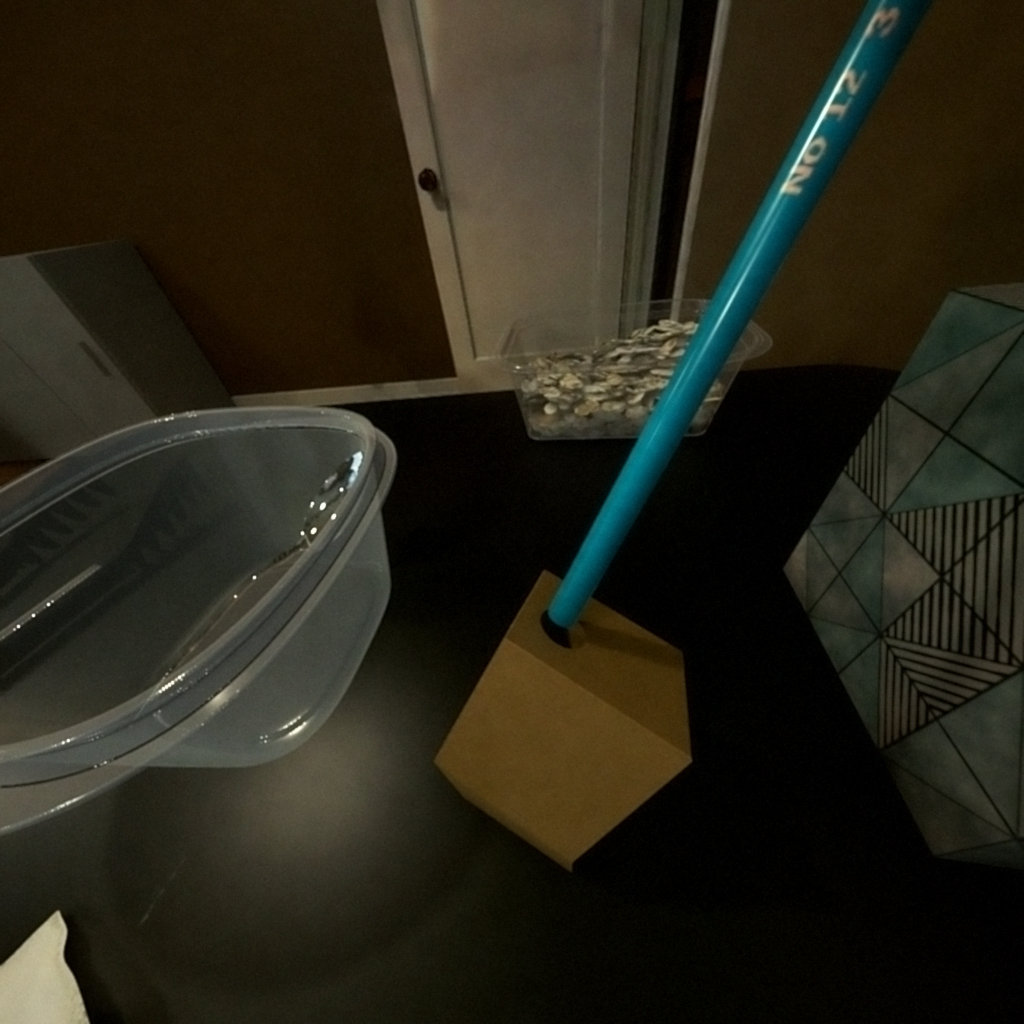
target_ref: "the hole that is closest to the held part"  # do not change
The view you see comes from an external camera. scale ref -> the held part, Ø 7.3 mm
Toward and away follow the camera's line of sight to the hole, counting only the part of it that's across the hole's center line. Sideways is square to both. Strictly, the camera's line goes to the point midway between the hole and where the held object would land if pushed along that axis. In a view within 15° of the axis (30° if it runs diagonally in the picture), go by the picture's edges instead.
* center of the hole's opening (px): (562, 628)
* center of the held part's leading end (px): (560, 619)
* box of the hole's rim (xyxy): [540, 608, 585, 649]
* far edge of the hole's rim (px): (570, 615)
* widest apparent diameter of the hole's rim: 52 px
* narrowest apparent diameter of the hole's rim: 31 px
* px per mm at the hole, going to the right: 4.2
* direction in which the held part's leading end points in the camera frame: [-0.35, 0.85, 0.39]
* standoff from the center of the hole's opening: 1.4 mm
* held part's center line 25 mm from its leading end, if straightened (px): (610, 541)
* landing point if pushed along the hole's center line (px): (557, 622)
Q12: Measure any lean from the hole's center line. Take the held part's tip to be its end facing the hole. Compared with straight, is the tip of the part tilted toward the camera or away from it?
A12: The tip is tilted 3° toward the camera.
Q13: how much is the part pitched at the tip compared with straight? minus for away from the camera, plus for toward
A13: +3°
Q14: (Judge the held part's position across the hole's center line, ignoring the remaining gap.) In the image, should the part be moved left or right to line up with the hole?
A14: Right
